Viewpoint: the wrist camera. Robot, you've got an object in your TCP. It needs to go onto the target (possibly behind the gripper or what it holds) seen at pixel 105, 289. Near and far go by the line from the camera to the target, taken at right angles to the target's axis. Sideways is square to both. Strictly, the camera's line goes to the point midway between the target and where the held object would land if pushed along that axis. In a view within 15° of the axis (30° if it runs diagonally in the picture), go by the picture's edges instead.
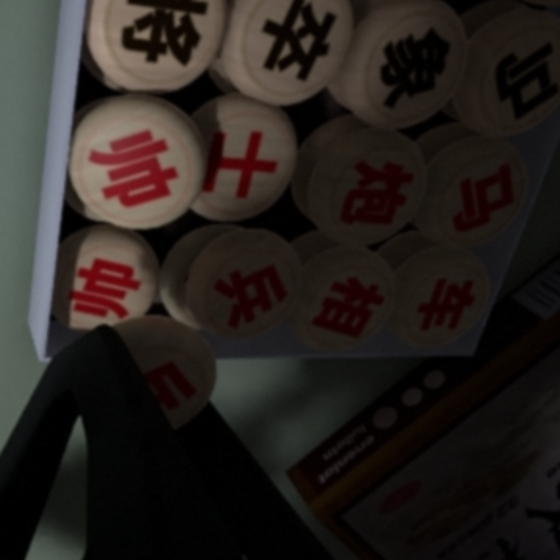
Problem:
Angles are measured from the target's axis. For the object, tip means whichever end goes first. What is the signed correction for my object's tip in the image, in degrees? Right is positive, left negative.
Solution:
-9°
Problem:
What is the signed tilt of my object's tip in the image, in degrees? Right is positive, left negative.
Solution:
9°
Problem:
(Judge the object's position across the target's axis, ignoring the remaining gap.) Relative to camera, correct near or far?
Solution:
Near
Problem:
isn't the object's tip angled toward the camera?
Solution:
yes
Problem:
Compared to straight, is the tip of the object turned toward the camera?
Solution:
Yes
